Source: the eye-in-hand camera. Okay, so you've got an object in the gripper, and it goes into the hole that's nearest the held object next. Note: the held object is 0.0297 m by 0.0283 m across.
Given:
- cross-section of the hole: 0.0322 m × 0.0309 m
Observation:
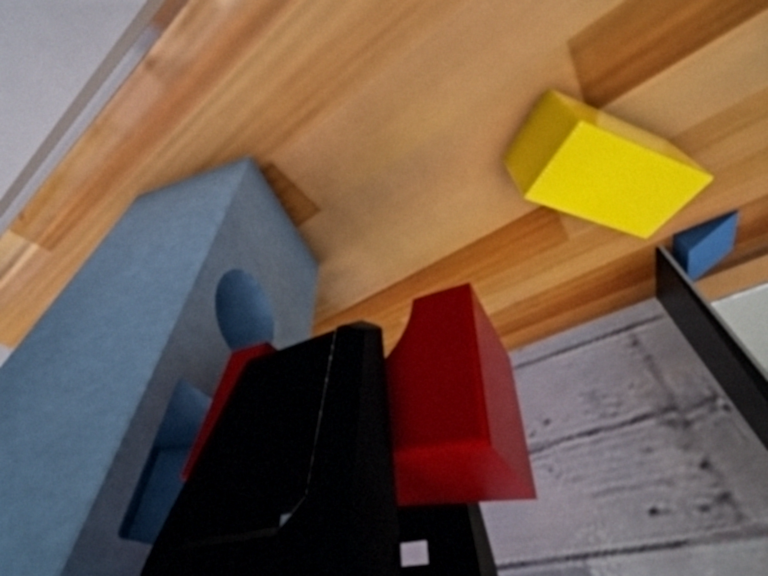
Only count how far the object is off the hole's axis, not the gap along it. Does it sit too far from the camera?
Yes.
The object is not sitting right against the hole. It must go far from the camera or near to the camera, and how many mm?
Near to the camera, by 4 mm.
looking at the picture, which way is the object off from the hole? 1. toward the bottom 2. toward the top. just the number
2
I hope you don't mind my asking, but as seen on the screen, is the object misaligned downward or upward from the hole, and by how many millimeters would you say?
Upward, 6 mm
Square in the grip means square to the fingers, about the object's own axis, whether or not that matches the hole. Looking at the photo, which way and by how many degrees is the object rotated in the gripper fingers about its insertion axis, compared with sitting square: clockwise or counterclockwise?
clockwise, 2°
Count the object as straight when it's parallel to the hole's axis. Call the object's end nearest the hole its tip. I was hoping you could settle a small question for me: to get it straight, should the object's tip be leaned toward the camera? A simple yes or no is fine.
Yes
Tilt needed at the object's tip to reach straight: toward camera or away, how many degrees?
Toward, 13°
